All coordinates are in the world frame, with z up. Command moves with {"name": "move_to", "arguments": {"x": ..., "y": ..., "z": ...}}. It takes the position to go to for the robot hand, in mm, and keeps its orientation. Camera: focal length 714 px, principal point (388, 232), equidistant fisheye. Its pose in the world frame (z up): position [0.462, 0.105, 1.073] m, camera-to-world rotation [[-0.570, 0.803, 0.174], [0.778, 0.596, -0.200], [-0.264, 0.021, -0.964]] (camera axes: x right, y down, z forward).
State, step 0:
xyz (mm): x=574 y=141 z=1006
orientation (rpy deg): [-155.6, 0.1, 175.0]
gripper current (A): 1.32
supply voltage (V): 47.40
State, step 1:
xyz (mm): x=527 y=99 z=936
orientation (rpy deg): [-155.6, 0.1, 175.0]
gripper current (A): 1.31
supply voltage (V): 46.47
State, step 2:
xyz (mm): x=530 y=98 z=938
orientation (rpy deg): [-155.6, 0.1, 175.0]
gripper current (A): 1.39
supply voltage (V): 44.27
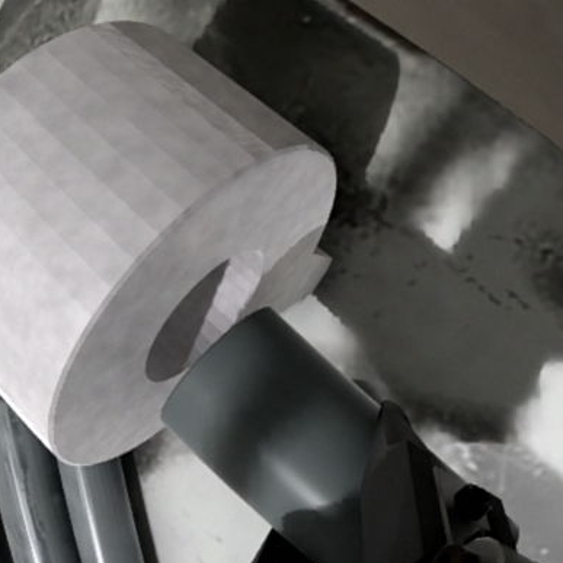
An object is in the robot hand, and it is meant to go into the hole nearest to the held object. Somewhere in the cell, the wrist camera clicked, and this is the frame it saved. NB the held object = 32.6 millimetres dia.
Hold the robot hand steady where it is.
{"name": "move_to", "arguments": {"x": 530, "y": 98, "z": 938}}

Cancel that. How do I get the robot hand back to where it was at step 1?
{"name": "move_to", "arguments": {"x": 527, "y": 99, "z": 936}}

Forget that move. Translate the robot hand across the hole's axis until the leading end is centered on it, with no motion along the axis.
{"name": "move_to", "arguments": {"x": 524, "y": 98, "z": 936}}

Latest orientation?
[-155.6, 0.1, 175.0]
